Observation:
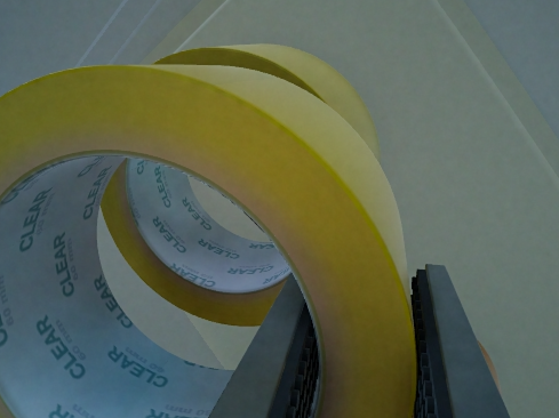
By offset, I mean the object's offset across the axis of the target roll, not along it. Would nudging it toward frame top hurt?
No

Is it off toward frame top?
No

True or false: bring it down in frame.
False

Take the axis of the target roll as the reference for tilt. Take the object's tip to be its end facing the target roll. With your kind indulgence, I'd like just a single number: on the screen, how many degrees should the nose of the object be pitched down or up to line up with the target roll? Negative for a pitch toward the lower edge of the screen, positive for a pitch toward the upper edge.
+4°

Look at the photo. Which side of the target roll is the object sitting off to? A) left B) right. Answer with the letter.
B

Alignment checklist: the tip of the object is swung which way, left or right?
left
